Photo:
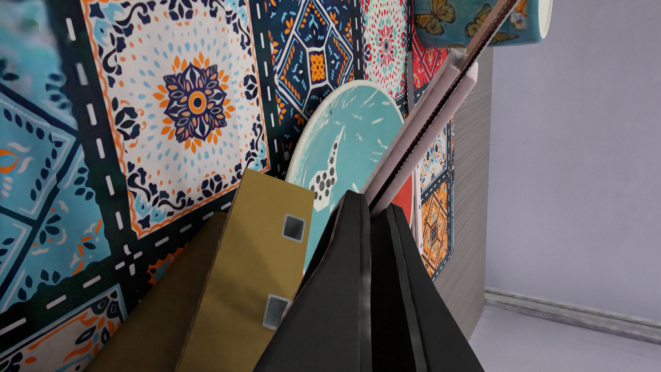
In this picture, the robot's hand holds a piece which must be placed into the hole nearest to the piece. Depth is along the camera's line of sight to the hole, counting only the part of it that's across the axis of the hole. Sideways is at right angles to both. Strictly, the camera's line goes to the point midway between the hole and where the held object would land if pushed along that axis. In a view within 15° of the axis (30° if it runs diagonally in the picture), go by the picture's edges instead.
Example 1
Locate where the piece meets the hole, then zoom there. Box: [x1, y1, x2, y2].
[230, 260, 330, 360]
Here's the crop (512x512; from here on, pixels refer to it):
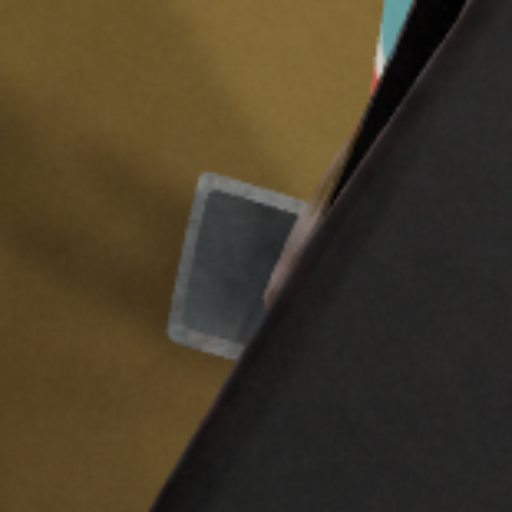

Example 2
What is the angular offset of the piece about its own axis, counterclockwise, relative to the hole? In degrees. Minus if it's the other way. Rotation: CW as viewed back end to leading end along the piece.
-12

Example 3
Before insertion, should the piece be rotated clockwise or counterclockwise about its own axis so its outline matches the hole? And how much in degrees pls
counterclockwise, 12°

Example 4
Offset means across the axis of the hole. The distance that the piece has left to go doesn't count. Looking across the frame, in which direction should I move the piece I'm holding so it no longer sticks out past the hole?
To the left.

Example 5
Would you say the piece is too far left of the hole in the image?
No

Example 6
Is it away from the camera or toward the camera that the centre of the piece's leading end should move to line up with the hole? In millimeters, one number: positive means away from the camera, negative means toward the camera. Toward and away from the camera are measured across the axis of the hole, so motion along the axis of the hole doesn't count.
2.4

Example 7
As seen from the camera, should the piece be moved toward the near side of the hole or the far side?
far

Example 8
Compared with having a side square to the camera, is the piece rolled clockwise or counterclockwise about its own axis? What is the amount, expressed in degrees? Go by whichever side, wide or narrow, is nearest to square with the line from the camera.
counterclockwise, 9°
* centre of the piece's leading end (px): [320, 289]
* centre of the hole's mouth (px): [246, 270]
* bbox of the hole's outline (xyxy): [179, 186, 310, 357]
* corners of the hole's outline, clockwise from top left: [207, 186], [310, 218], [286, 357], [179, 326]
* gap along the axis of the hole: 6.1 mm
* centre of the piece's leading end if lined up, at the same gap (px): [271, 227]
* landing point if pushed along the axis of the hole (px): [294, 332]
